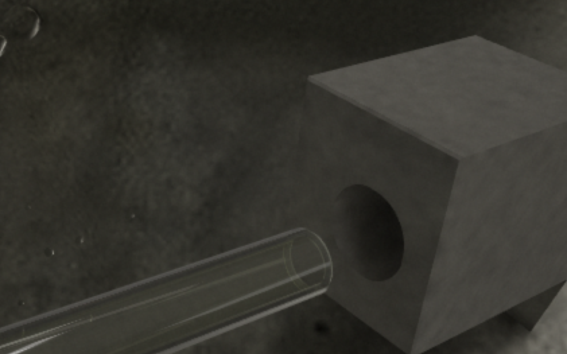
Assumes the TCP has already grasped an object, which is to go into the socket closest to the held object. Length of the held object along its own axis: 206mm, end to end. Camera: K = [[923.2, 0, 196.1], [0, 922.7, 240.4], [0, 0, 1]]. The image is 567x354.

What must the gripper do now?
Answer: It's lined up and straight, so guide it straight in.
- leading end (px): [309, 260]
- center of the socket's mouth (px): [366, 233]
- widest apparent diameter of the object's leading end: 70 px
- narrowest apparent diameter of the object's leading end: 43 px
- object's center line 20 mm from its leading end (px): [201, 300]
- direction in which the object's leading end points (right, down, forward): [0.80, -0.26, 0.54]
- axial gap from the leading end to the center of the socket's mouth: 14 mm
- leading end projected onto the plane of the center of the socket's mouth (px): [374, 235]
